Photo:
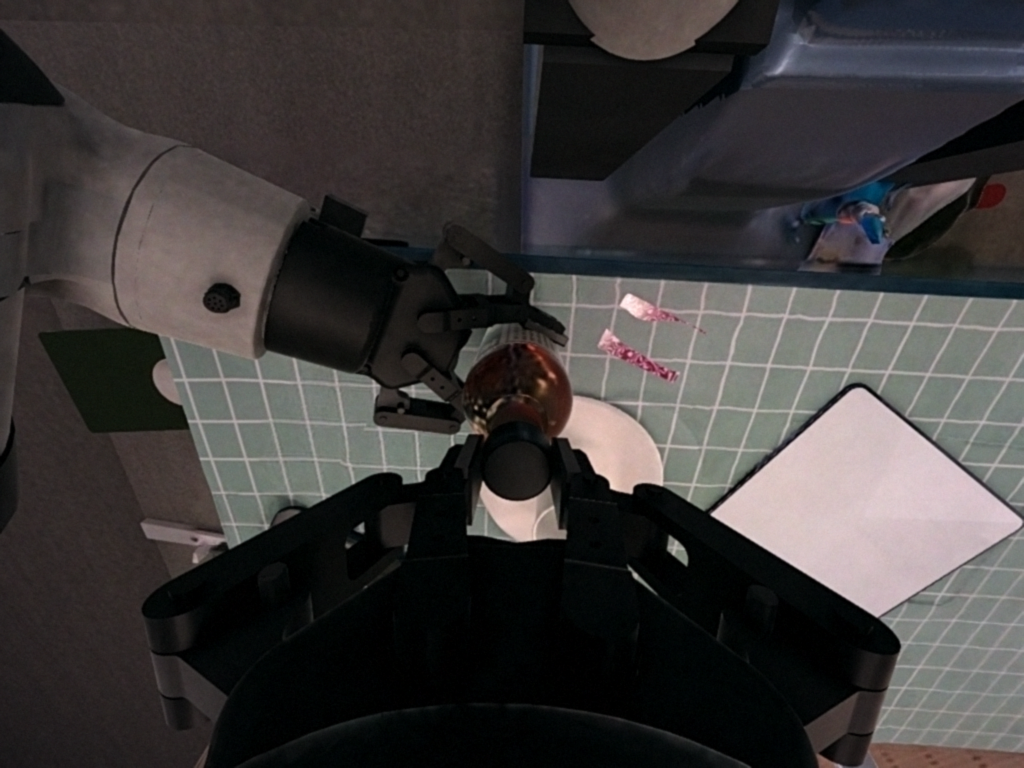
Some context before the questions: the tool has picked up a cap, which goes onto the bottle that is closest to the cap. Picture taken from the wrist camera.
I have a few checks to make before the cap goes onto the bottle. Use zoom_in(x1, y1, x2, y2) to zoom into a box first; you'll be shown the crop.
zoom_in(460, 380, 580, 500)
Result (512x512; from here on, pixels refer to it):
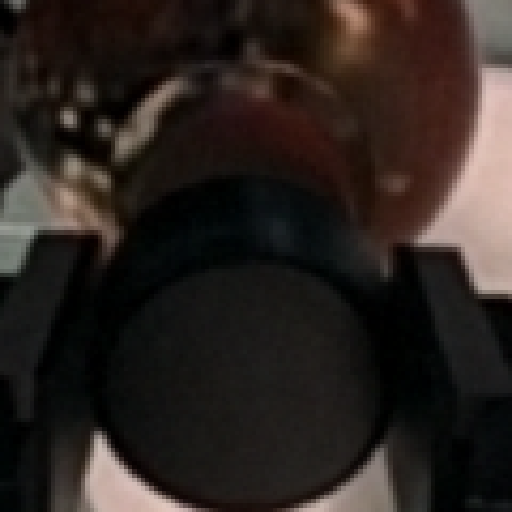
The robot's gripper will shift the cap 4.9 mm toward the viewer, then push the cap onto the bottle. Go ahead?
Not yet. Swing the cap's tail end 4° away from the viewer, pivoting on its leading end. Then make that move, and guide it straight on.
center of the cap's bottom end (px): (243, 307)
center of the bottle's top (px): (240, 250)
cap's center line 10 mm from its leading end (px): (243, 356)
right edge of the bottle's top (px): (358, 253)
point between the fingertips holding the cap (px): (243, 350)
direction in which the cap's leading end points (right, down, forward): [0.02, -0.30, 0.95]
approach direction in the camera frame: [0.03, -0.36, 0.93]
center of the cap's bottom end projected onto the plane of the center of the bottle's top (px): (243, 290)
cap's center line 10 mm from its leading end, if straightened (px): (242, 361)
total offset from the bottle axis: 4.9 mm
